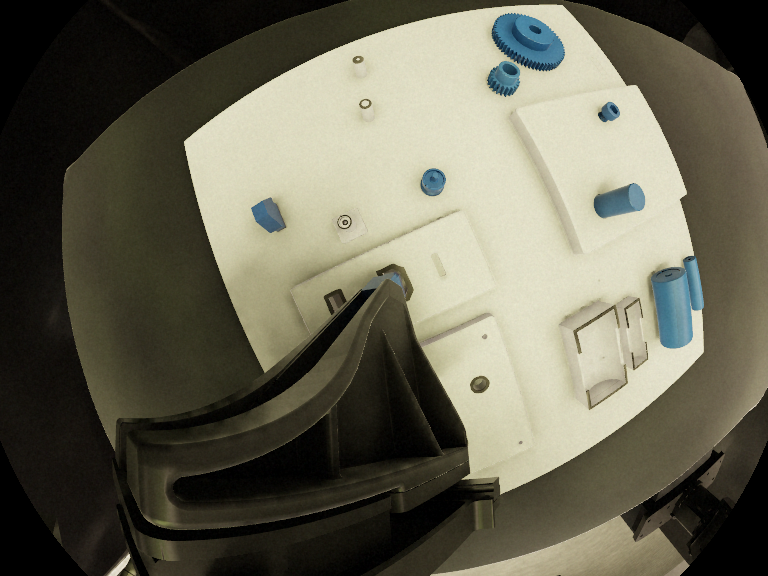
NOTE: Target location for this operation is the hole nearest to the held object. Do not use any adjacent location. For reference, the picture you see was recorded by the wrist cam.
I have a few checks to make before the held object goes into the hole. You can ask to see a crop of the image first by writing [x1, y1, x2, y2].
[350, 230, 450, 330]
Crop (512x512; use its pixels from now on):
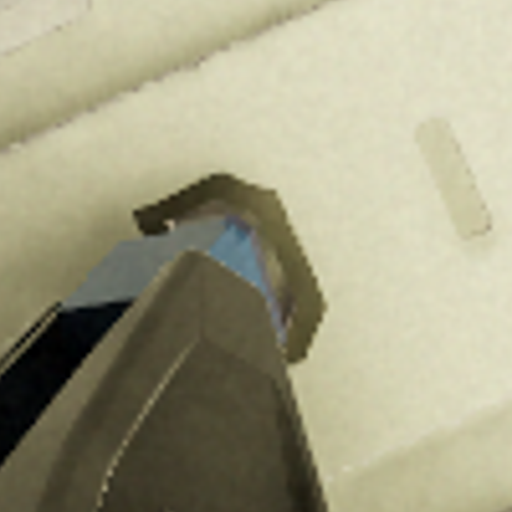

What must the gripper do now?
Tilt the held object's back end 15° to the right and 19° toward the top of the picture, pivoting on its leading end. Then guide it straight in.

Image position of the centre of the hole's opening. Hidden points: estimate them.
[237, 278]

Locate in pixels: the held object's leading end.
[236, 288]

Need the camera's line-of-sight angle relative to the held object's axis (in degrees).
30°

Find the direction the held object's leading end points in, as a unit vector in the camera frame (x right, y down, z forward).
[0.33, -0.40, 0.85]

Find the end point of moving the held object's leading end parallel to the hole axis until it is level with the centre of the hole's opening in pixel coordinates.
[240, 278]

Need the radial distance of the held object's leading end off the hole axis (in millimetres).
0 mm
